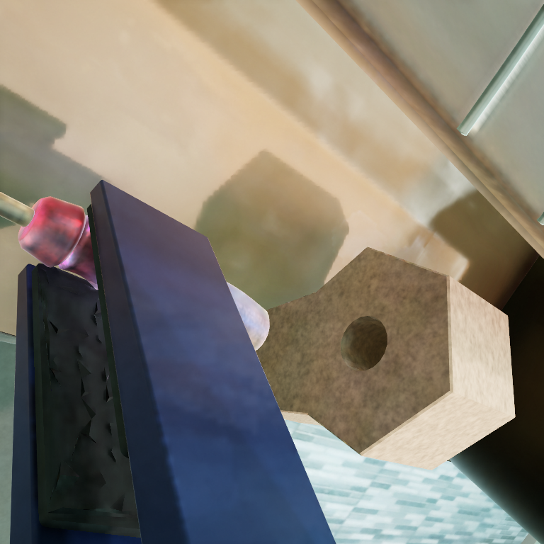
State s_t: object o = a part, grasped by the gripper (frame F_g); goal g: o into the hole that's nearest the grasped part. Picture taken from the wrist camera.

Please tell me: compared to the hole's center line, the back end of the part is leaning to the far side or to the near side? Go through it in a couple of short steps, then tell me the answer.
If it were straight, the part would be seen about 49° from end-on
It's seen about 54° from end-on
Its back end leans 54 - 49 = 5° to the far side, so its leading end points to the near side
=> far side
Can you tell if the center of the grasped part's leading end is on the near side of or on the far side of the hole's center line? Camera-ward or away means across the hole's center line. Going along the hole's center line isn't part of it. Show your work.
Leading end at (254, 332), hole at (363, 343)
Gap along the axis ≈ 33.9 mm
Pushed straight in, it lands at (340, 364)
Its miss has a component of 13.6 px to the far side
Scale that way ≈ 2.85 px/mm
Offset = 13.6 / 2.85 = 4.8 mm
=> far side
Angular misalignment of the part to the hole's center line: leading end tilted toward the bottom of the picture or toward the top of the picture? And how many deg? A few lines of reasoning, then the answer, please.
Leading end at (254, 332)
50 mm back along its center line: (64, 236)
If it were straight, that would be at (60, 261)
The difference has a component of 24.1 px toward the top of the picture
At about 5.41 px/mm, that's 24.1 / 5.41 = 4.5 mm
Its back end leans asin(4.5 / 50) = 5° that way, so its leading end points toward the bottom of the picture
=> down, 5 degrees
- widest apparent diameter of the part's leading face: 51 px
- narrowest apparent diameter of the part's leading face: 30 px
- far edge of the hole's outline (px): (342, 335)
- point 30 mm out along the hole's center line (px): (290, 311)
